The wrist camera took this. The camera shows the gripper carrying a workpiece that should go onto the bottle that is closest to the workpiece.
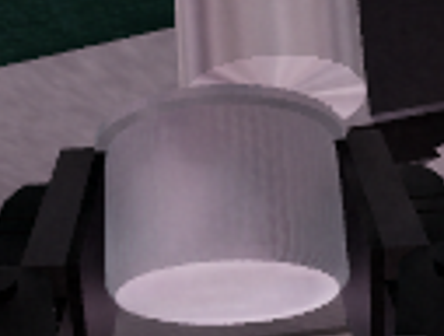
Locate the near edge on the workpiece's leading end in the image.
(212, 83)

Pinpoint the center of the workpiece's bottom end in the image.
(219, 139)

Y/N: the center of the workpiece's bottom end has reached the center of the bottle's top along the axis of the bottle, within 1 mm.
No

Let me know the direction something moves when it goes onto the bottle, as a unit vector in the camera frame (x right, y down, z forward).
[-0.03, -0.88, 0.47]

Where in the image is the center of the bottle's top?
(273, 100)

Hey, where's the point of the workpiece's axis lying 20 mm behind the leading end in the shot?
(226, 280)

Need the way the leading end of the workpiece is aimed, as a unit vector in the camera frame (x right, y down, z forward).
[-0.03, -0.88, 0.46]

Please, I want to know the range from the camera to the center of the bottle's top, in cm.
15.6 cm

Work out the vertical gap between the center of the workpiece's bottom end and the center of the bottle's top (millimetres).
6 mm

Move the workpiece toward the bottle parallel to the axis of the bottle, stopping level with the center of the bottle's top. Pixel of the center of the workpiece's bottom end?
(217, 103)

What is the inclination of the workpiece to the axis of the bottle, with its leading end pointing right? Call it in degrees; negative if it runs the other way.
0.2
